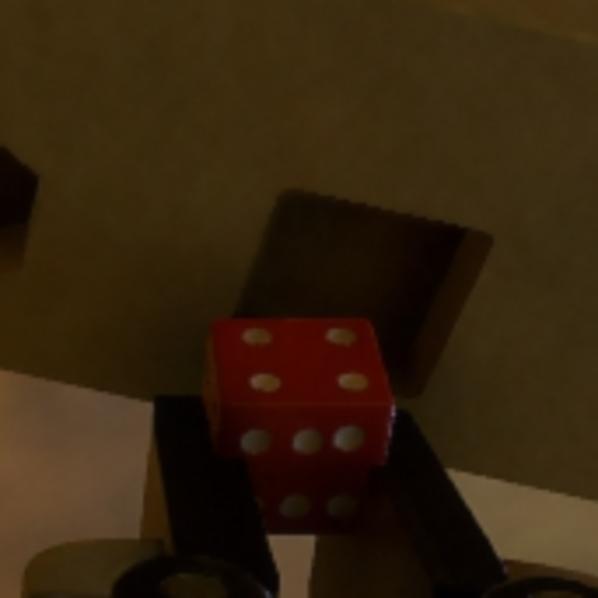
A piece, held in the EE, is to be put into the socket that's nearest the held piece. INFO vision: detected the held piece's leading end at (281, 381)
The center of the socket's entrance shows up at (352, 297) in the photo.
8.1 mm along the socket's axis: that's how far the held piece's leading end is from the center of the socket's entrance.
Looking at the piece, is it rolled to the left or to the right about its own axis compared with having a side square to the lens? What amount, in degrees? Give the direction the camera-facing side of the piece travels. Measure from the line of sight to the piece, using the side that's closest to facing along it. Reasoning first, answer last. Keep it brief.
Across its leading end, its midline runs from (201, 381) to (362, 380)
Square to the camera, that would run from (203, 400) to (361, 361)
So it's rolled about 17° to the right
So: right, 17 deg
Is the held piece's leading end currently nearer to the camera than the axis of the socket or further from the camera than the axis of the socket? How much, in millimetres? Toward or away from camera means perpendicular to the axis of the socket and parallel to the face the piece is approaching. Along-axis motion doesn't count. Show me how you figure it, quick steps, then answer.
Leading end at (281, 381), socket at (352, 297)
Gap along the axis ≈ 8.1 mm
Pushed straight in, it lands at (279, 331)
Its miss has a component of 27.7 px further from the camera
Scale that way ≈ 8.7 px/mm
Offset = 27.7 / 8.7 = 3.2 mm
So: further, 3.2 mm
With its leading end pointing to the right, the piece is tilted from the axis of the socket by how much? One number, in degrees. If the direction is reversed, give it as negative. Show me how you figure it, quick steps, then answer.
Leading end at (281, 381)
10 mm back along its center line: (297, 442)
If it were straight, that would be at (285, 448)
The difference has a component of 12.8 px to the right
At about 11.53 px/mm, that's 12.8 / 11.53 = 1.1 mm
Its back end leans asin(1.1 / 10) = 6° that way, so its leading end points to the left
So: -6
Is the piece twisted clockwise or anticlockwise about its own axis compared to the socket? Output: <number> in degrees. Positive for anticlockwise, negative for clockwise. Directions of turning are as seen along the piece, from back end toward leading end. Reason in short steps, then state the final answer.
Across its leading end, its midline runs from (201, 381) to (362, 380)
Matched to the socket, that would run from (203, 367) to (358, 394)
So it's rolled about 12° anticlockwise
So: 12
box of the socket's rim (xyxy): [217, 184, 497, 402]
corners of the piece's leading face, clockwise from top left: (205, 315), (370, 314), (354, 443), (196, 444)
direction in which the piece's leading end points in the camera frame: [0.00, -0.54, 0.84]
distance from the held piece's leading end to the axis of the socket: 7.8 mm
